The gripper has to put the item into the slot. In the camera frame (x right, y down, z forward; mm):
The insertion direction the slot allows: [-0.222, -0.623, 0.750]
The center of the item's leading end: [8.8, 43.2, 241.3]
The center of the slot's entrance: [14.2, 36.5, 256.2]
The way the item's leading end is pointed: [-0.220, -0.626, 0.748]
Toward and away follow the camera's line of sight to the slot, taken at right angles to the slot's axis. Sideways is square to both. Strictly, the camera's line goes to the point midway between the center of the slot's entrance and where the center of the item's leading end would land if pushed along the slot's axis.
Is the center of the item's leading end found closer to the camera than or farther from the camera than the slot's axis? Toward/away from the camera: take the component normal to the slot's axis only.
Closer

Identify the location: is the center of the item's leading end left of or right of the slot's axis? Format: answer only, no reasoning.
Left

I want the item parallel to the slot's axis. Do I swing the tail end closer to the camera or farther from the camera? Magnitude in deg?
0°
